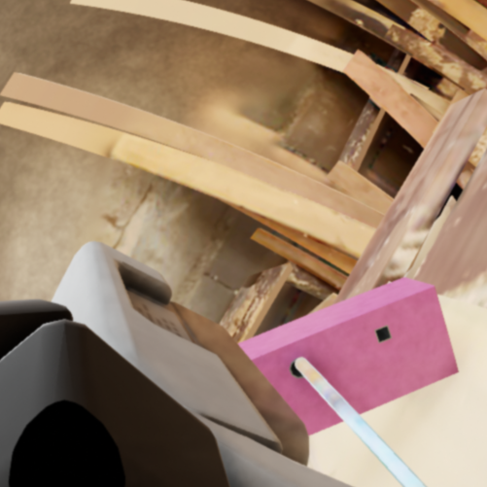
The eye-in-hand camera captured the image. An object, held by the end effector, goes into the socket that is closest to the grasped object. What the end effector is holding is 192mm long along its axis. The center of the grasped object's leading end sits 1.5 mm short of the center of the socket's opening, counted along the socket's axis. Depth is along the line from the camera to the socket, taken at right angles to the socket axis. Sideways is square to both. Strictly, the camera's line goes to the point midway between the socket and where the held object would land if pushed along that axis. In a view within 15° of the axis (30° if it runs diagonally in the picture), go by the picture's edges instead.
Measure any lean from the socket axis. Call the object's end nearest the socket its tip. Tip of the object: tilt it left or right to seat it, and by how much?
Right by 5.8°
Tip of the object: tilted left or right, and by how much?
Left by 5.8°
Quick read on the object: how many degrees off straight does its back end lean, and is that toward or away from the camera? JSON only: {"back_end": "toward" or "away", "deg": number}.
{"back_end": "away", "deg": 11.5}
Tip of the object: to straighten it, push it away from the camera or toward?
Away
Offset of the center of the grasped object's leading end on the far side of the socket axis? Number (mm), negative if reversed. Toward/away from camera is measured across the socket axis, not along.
-3.4
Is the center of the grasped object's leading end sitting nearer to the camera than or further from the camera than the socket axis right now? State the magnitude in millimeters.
nearer, 3.4 mm
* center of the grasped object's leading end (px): (299, 362)
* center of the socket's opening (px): (300, 368)
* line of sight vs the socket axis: 17.6°
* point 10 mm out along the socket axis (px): (303, 373)
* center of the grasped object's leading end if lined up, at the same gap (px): (300, 368)
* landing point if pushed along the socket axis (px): (299, 361)
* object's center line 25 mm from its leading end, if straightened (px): (308, 375)
